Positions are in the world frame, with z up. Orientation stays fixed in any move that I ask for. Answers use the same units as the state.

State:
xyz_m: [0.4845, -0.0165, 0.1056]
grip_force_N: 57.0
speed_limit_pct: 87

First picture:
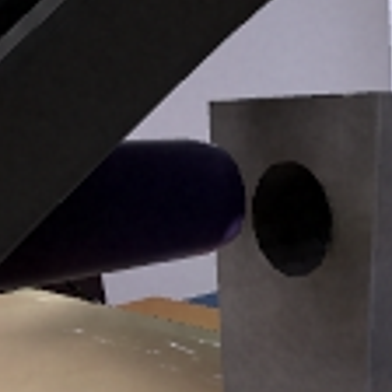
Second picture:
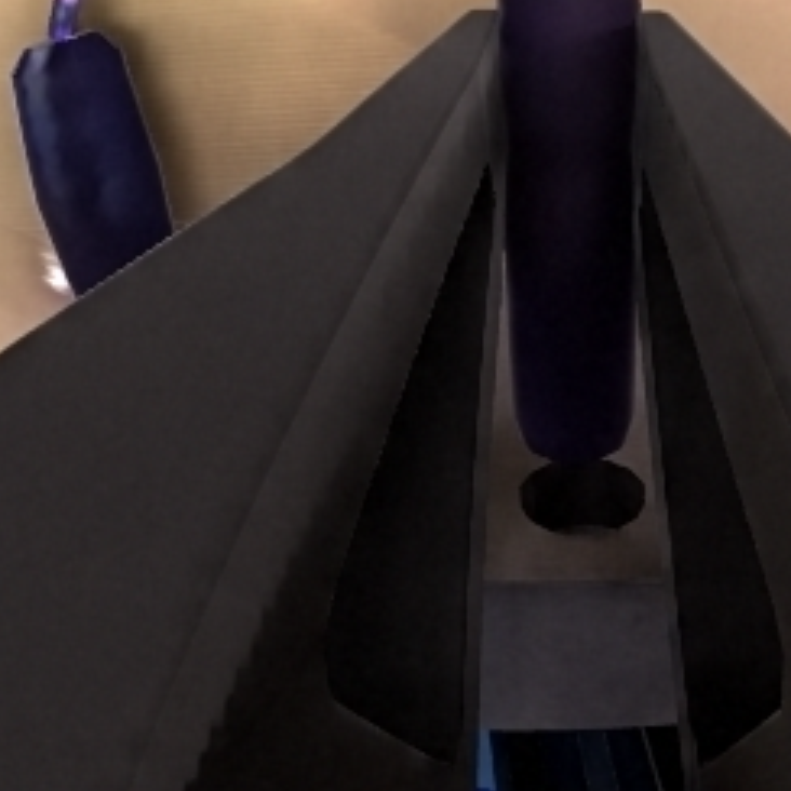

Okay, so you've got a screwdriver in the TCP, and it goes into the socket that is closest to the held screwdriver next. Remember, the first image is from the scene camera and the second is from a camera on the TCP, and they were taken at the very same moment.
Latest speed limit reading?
87%
